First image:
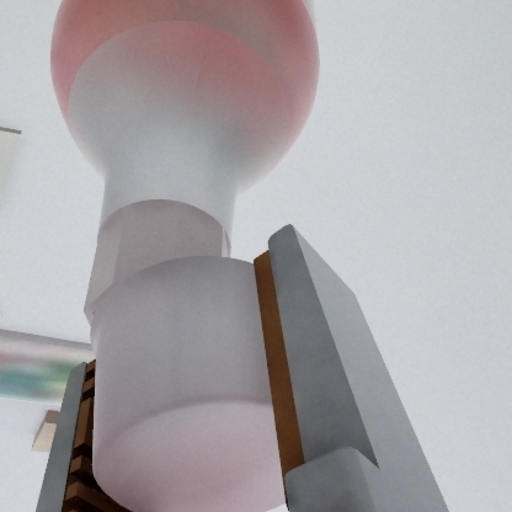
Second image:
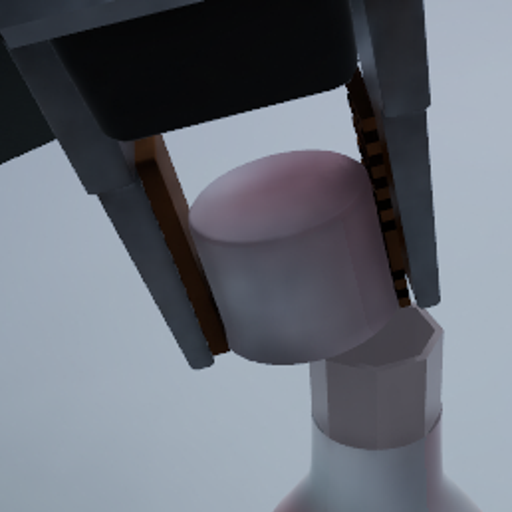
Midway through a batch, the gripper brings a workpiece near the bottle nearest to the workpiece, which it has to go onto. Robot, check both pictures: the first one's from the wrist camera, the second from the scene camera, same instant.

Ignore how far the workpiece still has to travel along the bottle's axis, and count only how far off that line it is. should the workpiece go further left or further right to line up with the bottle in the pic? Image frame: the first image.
further left

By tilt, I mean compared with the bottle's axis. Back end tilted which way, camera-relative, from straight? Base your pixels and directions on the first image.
Toward the camera.

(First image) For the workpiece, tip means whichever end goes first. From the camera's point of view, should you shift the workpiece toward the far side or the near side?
The far side

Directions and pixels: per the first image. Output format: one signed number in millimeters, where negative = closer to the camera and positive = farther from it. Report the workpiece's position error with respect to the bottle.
-10

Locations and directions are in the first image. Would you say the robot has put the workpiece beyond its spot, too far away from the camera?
No

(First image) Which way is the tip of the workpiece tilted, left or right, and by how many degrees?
Left, 7 degrees

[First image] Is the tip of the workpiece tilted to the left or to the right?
The tip is tilted to the left.

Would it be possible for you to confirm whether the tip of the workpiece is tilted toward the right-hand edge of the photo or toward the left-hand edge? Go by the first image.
It is tilted toward the left-hand edge.
